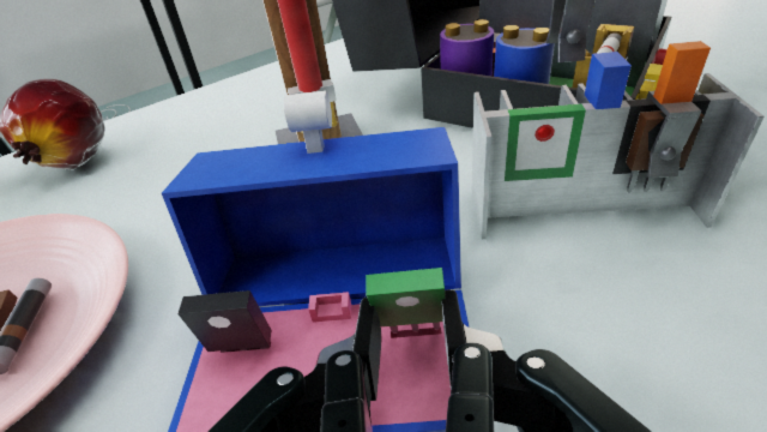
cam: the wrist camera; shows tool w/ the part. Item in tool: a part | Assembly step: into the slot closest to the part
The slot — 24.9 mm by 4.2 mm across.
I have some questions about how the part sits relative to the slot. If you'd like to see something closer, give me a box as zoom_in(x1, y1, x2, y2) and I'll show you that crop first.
zoom_in(330, 200, 530, 400)
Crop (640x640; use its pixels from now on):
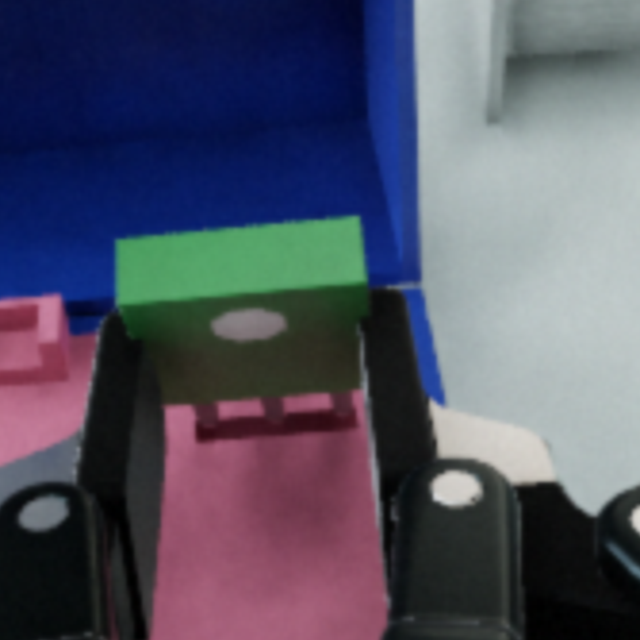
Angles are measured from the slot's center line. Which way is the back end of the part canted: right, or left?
It's canted left.
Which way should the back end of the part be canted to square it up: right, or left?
It should be canted right.
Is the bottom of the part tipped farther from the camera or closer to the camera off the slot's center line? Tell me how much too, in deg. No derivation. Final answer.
farther, 15 degrees
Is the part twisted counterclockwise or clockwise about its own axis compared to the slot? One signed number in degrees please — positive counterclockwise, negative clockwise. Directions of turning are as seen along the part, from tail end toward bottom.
-2
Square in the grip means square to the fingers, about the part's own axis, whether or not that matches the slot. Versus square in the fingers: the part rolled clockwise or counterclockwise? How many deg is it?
counterclockwise, 1 degree
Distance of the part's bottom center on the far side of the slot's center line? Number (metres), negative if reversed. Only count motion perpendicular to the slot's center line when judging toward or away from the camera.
+0.0001
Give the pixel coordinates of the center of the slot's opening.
(276, 424)
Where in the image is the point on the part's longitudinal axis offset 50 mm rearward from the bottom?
(242, 274)
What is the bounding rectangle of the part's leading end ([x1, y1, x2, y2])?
[206, 406, 350, 430]
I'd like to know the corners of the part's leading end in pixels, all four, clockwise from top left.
(206, 418), (348, 406), (350, 418), (206, 430)
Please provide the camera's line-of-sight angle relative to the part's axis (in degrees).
20 degrees
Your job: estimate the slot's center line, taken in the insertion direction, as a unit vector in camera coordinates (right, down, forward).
[0.10, 0.76, 0.64]
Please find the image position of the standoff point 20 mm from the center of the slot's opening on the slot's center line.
(268, 340)
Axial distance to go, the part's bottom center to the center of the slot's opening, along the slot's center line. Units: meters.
0.0014 m
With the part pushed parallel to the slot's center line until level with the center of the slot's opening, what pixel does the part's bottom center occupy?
(278, 424)
